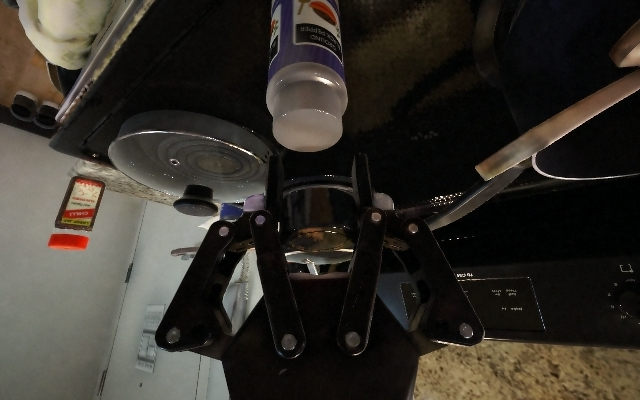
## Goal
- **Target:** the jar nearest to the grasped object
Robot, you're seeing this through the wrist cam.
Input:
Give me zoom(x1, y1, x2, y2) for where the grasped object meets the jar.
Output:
zoom(200, 90, 450, 340)
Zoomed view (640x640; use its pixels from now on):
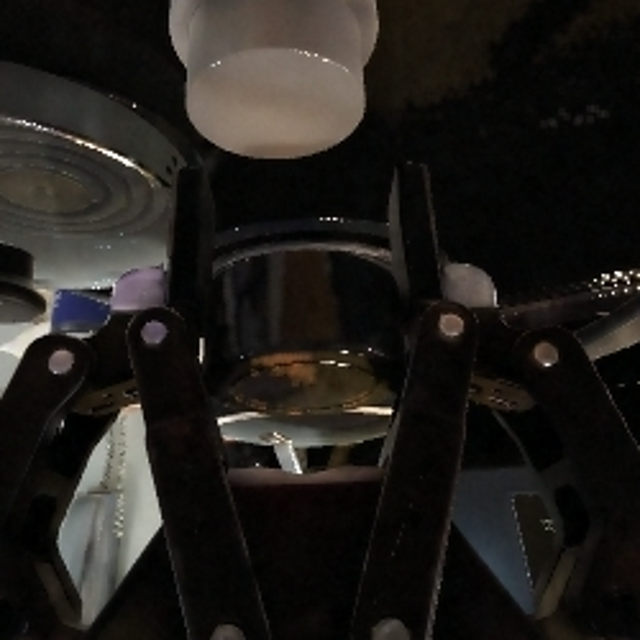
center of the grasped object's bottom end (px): (302, 299)
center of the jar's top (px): (275, 111)
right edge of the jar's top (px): (365, 109)
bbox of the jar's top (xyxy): [186, 48, 364, 159]
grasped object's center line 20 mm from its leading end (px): (305, 381)
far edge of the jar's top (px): (278, 160)
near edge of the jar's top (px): (272, 48)
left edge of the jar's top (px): (185, 113)
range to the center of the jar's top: 14.0 cm
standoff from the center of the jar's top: 35 mm
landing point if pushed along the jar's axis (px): (297, 167)
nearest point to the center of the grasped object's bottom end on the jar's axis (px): (278, 261)
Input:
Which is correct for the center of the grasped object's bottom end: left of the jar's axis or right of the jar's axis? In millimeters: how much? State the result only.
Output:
right, 5 mm
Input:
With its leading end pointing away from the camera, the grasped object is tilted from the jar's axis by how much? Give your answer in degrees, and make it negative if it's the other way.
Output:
8
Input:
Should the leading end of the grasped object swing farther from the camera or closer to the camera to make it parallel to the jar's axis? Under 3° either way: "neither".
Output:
closer
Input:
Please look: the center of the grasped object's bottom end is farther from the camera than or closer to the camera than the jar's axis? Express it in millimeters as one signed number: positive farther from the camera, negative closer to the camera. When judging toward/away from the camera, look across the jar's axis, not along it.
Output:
23
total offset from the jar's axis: 24 mm
